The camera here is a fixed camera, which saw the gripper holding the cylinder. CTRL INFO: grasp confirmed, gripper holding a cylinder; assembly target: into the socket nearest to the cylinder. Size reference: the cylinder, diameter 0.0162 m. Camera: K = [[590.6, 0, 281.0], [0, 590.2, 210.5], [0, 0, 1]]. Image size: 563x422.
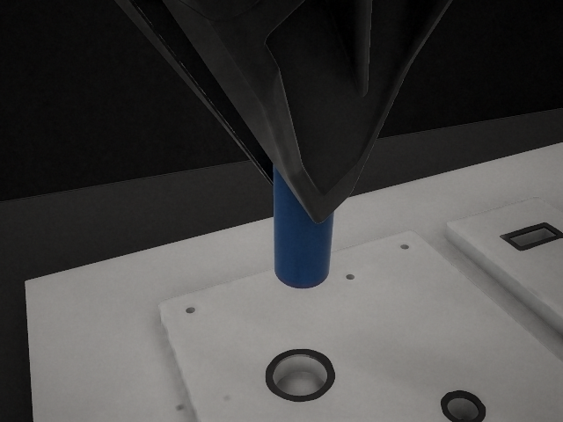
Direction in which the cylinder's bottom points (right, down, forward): [0.00, 0.74, 0.67]
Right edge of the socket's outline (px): [327, 373]

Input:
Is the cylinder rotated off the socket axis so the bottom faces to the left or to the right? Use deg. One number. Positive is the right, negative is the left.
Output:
-3

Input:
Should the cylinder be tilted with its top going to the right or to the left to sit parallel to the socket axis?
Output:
Left

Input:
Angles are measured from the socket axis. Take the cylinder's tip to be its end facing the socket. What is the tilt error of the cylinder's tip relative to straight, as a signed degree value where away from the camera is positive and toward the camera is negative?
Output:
+10°
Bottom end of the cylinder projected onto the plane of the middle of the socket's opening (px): [304, 357]
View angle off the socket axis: 43°
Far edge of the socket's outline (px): [299, 354]

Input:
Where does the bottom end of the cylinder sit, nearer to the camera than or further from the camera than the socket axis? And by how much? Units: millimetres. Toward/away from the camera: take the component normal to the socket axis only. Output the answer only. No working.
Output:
Further, 7.1 mm

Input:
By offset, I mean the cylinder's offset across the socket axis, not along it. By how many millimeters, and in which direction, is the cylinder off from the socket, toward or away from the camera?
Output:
7.1 mm away from the camera
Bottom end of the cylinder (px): [301, 268]
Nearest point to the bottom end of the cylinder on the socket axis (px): [296, 284]
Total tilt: 11°
